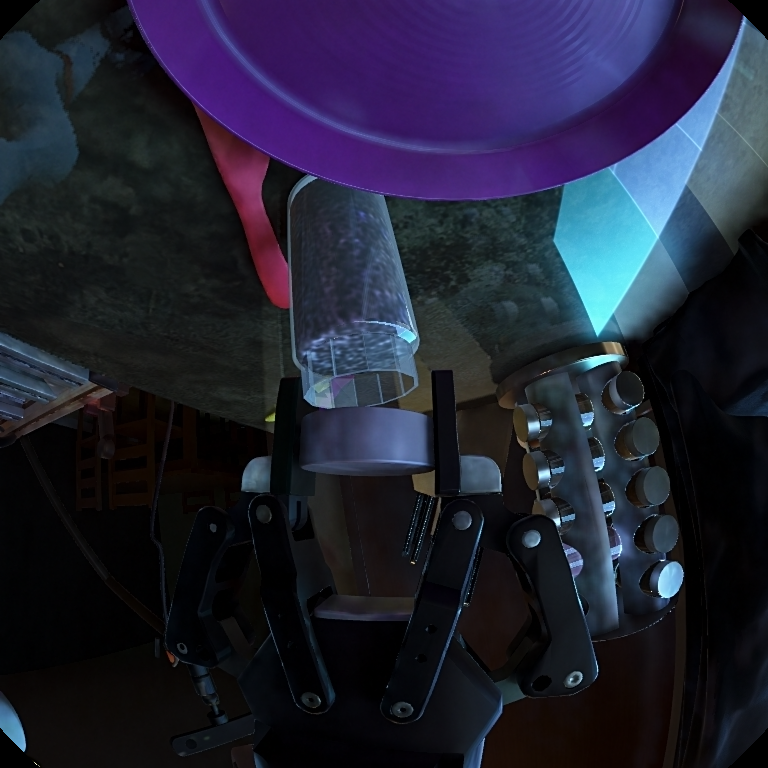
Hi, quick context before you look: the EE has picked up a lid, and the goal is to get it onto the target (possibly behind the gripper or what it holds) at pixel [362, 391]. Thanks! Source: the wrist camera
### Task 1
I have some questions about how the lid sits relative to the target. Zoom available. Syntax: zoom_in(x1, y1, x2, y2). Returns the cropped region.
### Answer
zoom_in(250, 310, 480, 540)
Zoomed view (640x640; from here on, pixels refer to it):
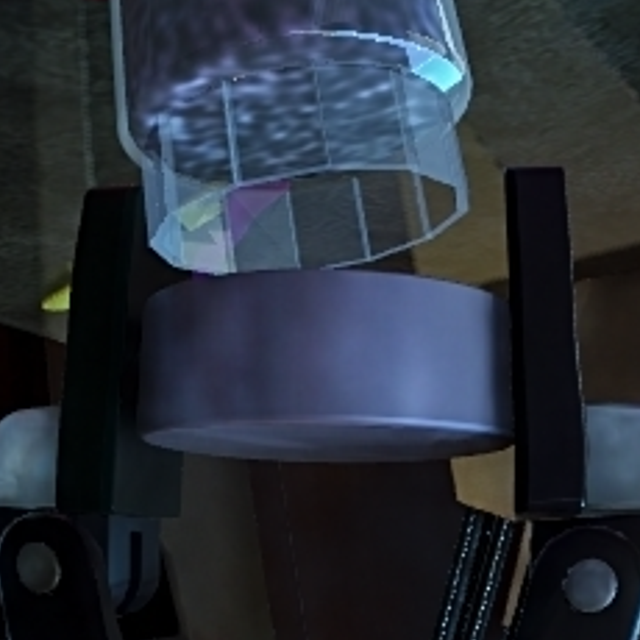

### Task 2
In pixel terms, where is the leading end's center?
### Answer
(329, 318)

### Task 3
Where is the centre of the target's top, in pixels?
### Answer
(312, 227)

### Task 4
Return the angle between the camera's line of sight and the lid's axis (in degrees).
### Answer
77°

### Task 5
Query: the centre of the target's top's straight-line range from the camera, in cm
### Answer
11.2 cm

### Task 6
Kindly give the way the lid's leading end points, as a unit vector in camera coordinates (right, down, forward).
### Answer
[0.01, -0.94, 0.34]

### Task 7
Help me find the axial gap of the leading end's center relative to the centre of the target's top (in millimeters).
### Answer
9.6 mm

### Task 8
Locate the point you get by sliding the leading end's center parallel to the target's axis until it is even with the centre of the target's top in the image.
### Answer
(317, 240)

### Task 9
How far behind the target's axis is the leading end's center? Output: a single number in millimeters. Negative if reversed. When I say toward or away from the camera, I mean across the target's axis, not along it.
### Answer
4.9

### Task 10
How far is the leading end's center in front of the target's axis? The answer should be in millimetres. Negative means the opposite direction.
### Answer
-4.9

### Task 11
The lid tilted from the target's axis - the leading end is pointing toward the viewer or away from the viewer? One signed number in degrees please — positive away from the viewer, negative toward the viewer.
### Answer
0
